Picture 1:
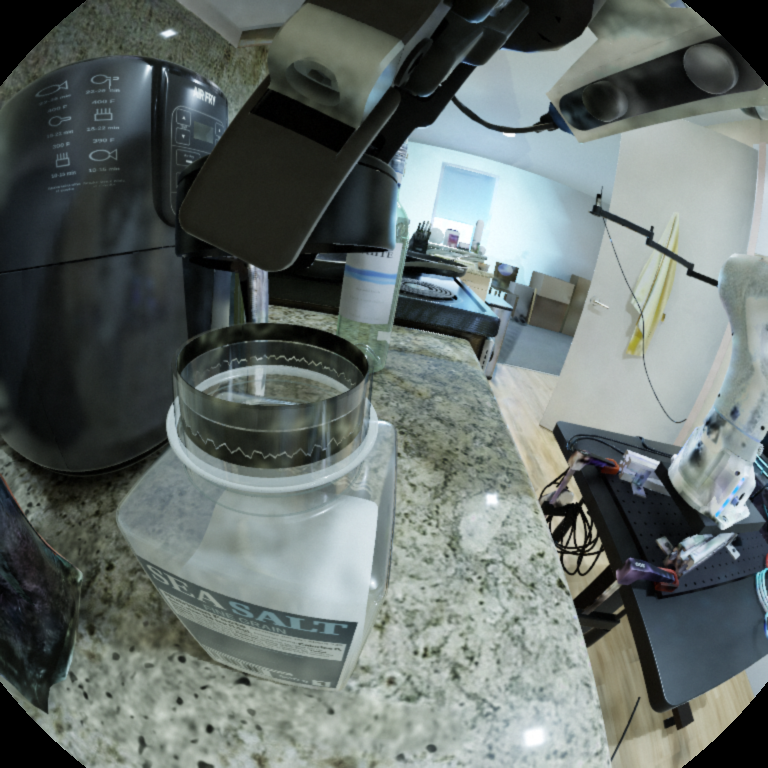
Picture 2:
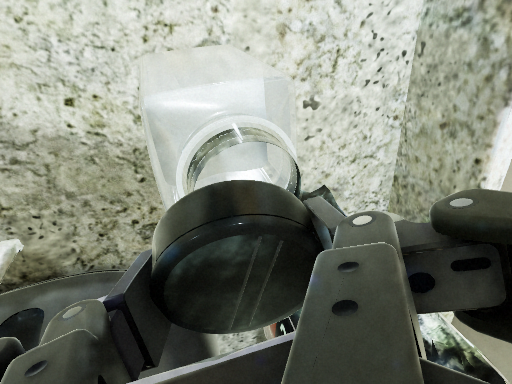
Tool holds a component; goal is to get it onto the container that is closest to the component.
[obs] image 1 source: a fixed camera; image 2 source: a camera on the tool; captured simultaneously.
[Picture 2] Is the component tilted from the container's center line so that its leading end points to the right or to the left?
Right
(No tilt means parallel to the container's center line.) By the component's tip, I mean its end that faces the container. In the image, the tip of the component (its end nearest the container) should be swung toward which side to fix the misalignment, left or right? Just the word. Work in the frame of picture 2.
left
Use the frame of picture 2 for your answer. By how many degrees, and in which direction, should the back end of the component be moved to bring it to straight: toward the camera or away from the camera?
6.0°, toward the camera
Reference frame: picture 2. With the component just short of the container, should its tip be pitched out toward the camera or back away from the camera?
Back away from the camera
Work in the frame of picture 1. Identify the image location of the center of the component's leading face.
(285, 250)
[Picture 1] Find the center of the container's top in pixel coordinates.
(272, 353)
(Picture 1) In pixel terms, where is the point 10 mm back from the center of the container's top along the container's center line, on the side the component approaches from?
(274, 313)
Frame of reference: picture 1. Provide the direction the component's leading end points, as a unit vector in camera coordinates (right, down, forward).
[-0.04, 0.94, 0.34]
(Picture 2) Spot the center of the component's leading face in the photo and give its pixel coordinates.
(234, 241)
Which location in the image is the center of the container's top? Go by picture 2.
(249, 194)
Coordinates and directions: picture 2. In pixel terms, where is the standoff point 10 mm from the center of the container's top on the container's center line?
(256, 207)
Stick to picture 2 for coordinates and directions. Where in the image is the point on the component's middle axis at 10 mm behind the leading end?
(238, 263)
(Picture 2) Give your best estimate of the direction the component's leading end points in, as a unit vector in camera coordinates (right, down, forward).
[-0.18, -0.62, 0.76]
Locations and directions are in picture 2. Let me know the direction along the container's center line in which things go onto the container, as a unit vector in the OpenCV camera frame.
[-0.29, -0.48, 0.83]
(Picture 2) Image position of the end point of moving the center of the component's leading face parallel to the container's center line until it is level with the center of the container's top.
(221, 207)
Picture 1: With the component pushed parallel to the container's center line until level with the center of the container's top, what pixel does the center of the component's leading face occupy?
(278, 335)
